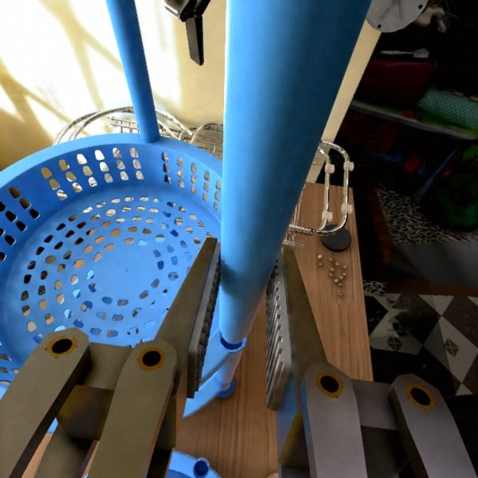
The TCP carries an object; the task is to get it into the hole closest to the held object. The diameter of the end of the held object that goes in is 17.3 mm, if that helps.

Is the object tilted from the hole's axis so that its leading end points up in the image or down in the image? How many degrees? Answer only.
0°

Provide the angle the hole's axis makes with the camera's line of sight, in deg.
14°

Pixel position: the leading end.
[233, 331]

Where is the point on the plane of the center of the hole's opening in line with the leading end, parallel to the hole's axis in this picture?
[232, 339]

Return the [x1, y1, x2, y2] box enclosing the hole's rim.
[219, 324, 245, 349]

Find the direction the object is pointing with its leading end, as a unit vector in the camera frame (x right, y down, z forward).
[-0.06, 0.53, 0.85]

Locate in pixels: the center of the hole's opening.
[232, 336]

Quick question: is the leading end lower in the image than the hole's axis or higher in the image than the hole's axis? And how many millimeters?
lower, 2.0 mm

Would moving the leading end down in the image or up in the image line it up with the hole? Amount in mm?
up, 2.0 mm

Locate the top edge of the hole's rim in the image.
[232, 324]

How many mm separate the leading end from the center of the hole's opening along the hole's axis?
Can't tell exactly when looking along the axis: about 15 to 40 mm. A look from the side would settle it.
